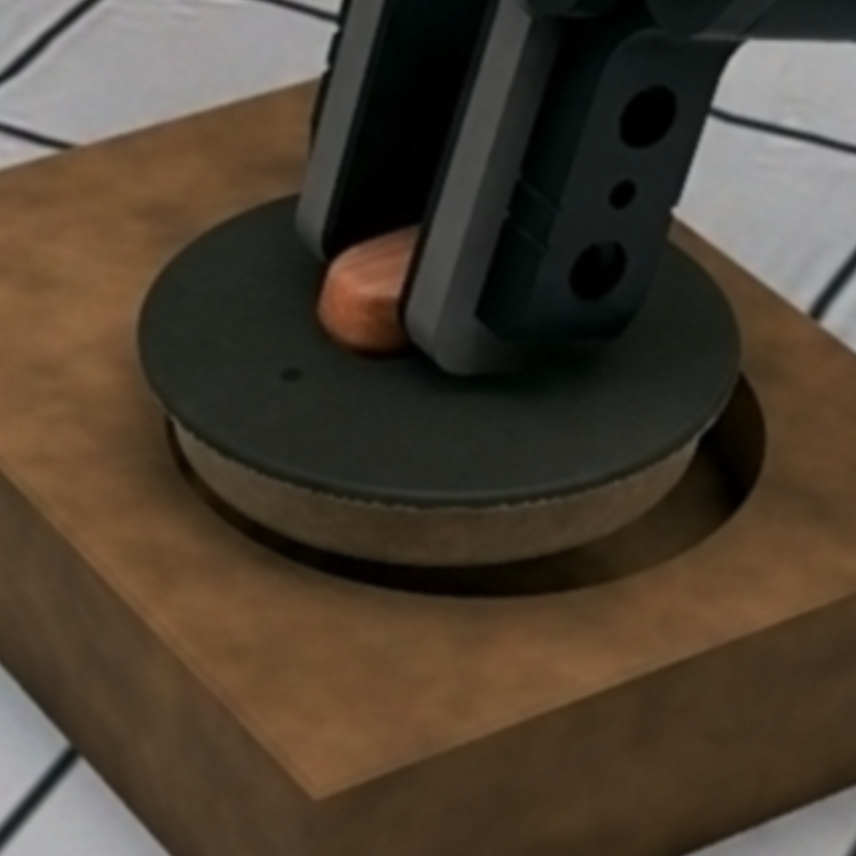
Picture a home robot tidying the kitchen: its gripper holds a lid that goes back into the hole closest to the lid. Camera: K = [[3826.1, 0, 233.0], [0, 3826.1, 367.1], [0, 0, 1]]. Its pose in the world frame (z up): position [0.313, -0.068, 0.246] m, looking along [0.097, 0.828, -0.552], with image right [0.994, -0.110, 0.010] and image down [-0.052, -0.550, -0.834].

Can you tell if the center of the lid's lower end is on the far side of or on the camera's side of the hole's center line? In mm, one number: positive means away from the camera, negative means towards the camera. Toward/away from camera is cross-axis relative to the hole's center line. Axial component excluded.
-5.1
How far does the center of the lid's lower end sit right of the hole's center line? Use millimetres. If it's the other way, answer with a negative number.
-3.0
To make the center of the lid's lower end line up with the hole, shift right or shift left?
right
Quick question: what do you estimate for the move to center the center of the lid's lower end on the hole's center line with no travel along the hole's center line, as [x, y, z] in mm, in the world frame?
[3.9, 4.5, 0.0]
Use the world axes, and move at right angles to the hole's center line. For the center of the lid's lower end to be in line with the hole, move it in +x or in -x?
+x
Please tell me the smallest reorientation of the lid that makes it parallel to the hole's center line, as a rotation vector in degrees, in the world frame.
[1, 1, 0]
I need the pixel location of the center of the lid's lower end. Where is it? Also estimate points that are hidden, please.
(435, 418)
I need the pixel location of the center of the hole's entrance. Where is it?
(464, 417)
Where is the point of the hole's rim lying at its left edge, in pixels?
(165, 402)
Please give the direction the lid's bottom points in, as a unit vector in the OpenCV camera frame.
[0.00, 0.84, 0.54]
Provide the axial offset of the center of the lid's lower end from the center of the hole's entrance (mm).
3.1
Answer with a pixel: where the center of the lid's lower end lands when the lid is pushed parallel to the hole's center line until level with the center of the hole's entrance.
(434, 444)
